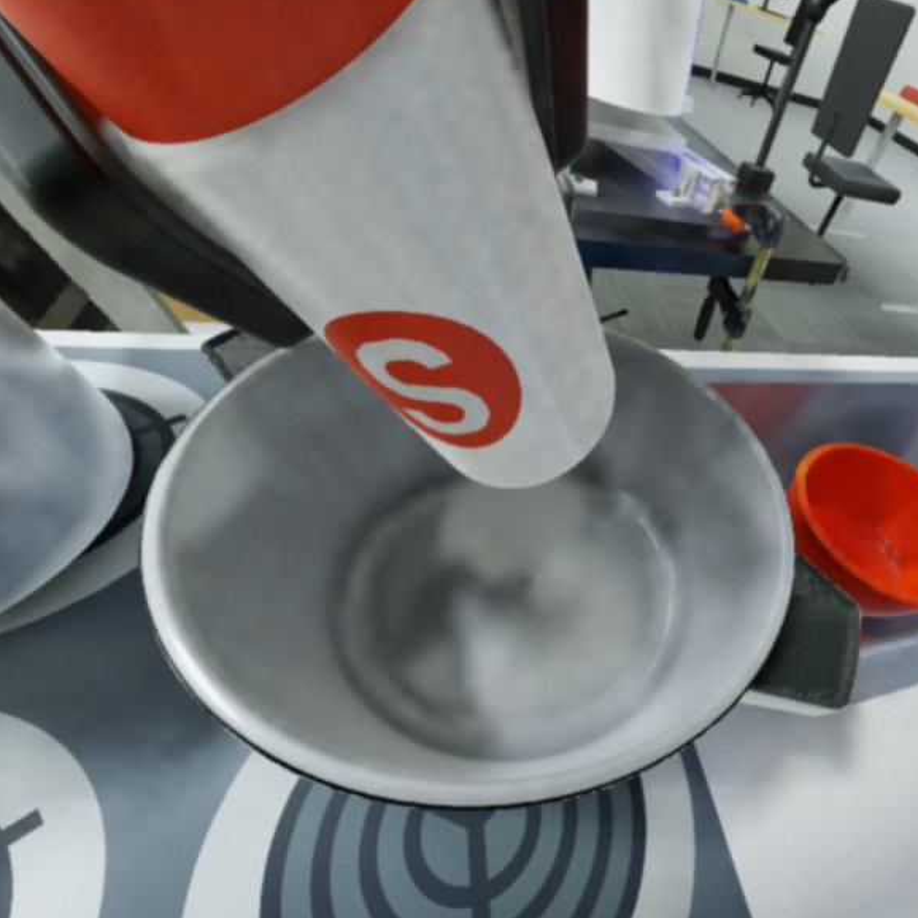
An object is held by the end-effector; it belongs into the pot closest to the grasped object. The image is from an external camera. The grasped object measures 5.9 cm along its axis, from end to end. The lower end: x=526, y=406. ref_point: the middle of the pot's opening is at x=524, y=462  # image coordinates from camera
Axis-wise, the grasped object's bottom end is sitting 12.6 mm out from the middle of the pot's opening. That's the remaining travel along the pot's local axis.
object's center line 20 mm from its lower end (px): x=468, y=313
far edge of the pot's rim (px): x=524, y=311
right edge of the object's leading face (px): x=615, y=391
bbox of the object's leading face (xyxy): [443, 330, 615, 491]
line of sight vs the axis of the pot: 44°
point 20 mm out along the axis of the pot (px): x=524, y=375
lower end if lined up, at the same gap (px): x=524, y=412
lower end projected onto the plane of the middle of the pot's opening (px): x=526, y=456

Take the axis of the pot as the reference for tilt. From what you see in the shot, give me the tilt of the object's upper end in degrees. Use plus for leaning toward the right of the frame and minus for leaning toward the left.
-22°

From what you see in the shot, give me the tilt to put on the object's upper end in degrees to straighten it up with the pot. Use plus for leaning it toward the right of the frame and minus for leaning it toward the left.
22°

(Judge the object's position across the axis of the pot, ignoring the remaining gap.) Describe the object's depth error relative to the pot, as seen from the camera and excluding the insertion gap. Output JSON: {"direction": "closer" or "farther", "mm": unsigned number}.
{"direction": "farther", "mm": 1.6}

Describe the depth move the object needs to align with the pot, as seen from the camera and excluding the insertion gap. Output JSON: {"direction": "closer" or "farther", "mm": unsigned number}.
{"direction": "closer", "mm": 1.6}

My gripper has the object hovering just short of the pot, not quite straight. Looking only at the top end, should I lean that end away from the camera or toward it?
Away from the camera.

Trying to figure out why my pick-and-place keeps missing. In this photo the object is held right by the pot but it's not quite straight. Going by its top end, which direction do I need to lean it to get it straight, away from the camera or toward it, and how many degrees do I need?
Away from the camera, 15°
